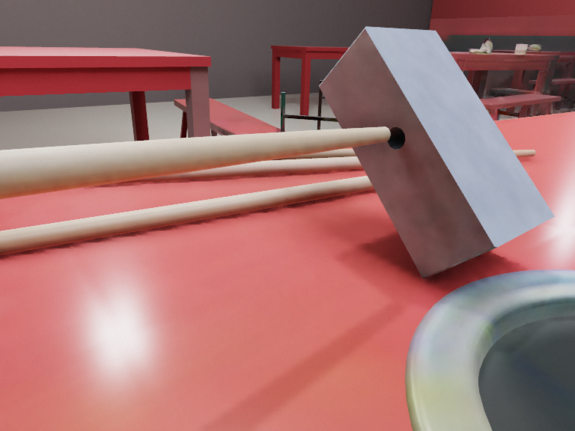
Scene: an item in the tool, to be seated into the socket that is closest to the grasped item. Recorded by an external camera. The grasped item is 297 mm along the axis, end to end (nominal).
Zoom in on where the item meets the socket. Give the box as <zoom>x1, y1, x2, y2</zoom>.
<zoom>290, 70, 430, 210</zoom>
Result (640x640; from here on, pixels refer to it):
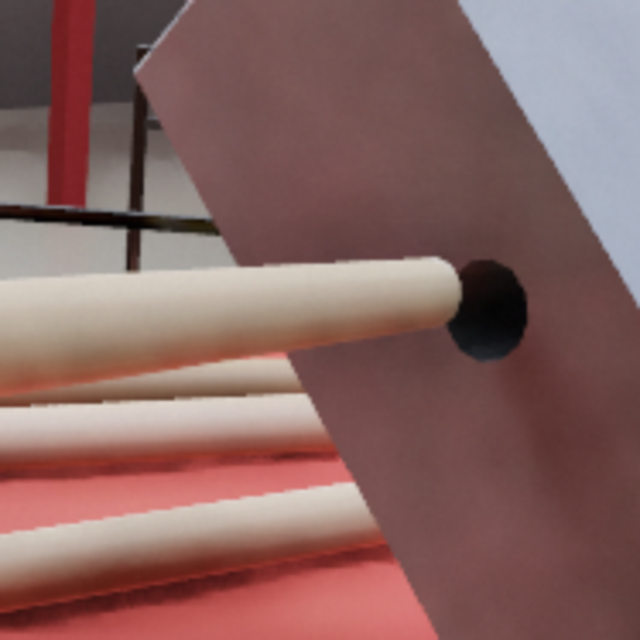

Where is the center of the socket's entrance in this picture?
(485, 311)

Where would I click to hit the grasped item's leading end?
(436, 292)

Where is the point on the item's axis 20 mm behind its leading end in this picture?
(225, 314)

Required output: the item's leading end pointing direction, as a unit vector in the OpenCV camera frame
[0.73, -0.19, 0.66]

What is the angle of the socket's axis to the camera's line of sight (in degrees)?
38 deg

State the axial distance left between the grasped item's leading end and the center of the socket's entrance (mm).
6 mm

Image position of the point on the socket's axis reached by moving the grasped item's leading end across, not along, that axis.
(426, 321)

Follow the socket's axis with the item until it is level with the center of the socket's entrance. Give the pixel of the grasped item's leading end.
(496, 282)

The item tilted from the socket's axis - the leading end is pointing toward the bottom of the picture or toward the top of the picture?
Down

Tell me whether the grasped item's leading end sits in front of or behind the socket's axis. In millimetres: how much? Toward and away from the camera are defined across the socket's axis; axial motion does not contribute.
In front, 1 mm

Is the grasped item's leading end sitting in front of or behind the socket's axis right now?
In front

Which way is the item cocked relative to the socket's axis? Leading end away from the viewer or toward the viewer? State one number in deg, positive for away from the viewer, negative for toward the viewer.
5

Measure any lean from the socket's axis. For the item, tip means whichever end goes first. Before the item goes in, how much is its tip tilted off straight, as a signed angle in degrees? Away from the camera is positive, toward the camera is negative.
+5°

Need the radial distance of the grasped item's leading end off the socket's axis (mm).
2 mm
